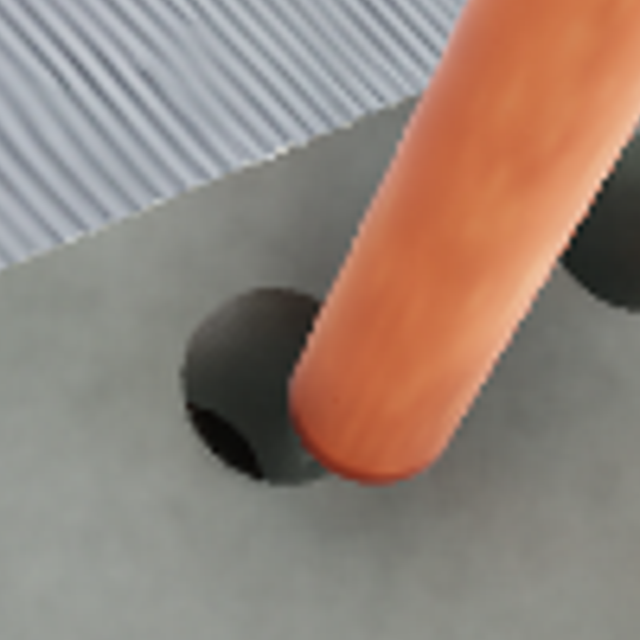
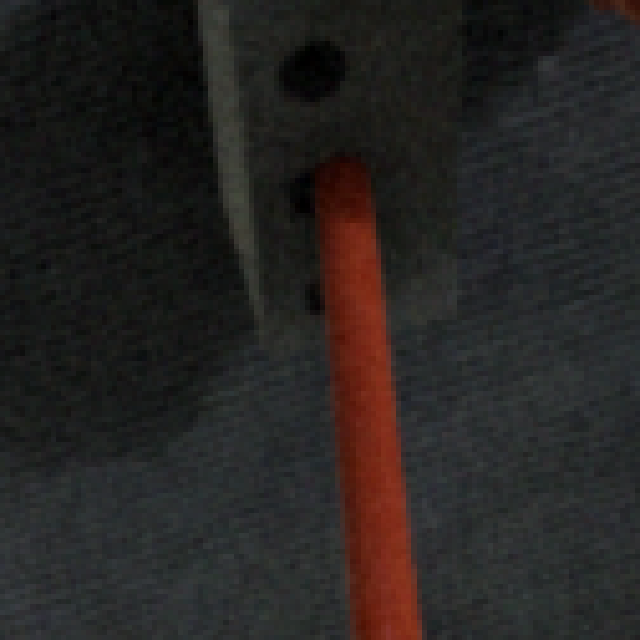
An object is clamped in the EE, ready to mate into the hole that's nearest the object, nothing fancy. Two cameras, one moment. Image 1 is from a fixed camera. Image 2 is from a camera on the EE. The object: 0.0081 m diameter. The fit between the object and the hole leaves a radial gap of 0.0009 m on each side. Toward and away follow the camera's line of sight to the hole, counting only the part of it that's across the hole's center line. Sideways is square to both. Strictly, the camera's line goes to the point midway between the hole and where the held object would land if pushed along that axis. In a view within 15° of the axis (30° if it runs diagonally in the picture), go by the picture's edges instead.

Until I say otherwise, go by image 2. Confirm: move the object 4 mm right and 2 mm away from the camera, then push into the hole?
Not yet. That move goes the wrong way. Swing the object's back end 9° right, pivoting on its leading end. Shift the object 4 mm left and 2 mm away from the camera. Then push it straight in.
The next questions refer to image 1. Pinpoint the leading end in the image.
(367, 411)
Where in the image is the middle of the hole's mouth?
(280, 385)
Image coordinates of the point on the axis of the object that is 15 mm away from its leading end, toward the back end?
(441, 271)
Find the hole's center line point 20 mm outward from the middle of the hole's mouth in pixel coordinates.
(411, 253)
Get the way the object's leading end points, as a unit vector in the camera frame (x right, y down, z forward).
[-0.22, 0.49, 0.84]
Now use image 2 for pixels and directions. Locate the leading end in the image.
(341, 174)
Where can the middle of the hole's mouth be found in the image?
(321, 191)
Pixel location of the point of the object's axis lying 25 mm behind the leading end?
(352, 293)
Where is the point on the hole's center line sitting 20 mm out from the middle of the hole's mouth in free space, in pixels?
(352, 281)
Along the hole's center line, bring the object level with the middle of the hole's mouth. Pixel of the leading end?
(340, 171)
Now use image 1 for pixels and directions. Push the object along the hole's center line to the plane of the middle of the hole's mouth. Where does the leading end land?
(363, 415)
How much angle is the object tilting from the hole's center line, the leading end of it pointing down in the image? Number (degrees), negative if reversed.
8
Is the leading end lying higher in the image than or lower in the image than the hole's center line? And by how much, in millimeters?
1 mm lower
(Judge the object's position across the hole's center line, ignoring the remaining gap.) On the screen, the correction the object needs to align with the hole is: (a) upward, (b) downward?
(a) upward
